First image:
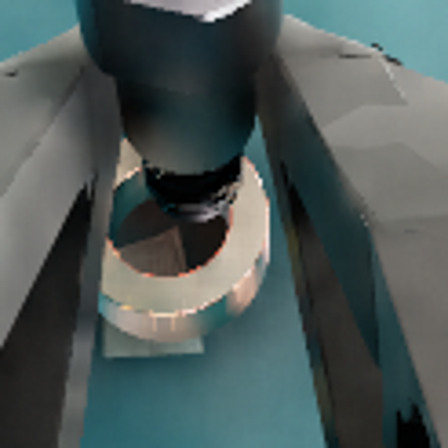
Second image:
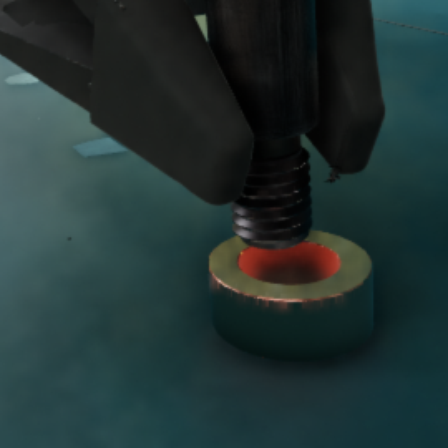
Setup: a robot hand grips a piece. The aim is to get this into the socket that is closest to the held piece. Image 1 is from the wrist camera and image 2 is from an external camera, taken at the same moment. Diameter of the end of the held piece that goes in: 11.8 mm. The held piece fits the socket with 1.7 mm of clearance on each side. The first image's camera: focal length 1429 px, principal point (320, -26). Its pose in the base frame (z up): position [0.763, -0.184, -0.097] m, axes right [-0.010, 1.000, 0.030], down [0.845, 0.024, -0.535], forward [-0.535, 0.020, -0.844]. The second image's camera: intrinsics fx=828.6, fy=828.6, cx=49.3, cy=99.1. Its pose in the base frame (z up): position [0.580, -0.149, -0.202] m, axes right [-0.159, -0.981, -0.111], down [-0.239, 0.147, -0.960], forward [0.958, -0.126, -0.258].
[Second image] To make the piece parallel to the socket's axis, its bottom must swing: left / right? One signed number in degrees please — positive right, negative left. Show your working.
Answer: Bottom at (270, 235)
30 mm back along its center line: (259, 44)
If it were straight, that would be at (261, 43)
The difference has a component of 2.2 px left
At about 7.19 px/mm, that's 2.2 / 7.19 = 0.3 mm
Its top leans asin(0.3 / 30) = 1° that way, so its bottom points right
So: -1
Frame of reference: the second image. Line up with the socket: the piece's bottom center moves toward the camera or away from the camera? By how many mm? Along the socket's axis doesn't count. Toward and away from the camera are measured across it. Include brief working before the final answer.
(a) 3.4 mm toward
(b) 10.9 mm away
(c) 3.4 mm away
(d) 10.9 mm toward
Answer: The second image: bottom at (270, 235), socket at (287, 260)
The first image: bottom at (196, 182), socket at (168, 217)
Let g be the gap along the axis, d the offset away from the second image's camera, and s the offset to the right in the second image
s ≈ -2.4 mm
In the second image it looks 3.8 mm out along the axis: 0.89 g + 0.45 d = 3.8
In the first image it looks 3.6 mm out along the axis: 0.39 g - 0.75 d + 0.53 s = 3.6
Solving: g = 6.0 mm, d = -3.4 mm
So: c
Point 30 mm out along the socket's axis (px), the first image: (151, 107)
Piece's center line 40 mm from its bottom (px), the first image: (182, 15)
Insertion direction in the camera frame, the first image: [-0.03, 0.53, 0.84]
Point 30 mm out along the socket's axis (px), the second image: (280, 77)
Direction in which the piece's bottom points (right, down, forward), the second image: [0.12, 0.96, 0.26]
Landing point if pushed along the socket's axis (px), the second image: (272, 270)
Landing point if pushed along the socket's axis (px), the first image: (198, 202)
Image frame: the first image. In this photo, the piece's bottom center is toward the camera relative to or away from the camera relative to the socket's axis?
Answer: Away
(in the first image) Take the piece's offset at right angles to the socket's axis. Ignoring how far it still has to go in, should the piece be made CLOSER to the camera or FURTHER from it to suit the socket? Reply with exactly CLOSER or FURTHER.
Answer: CLOSER
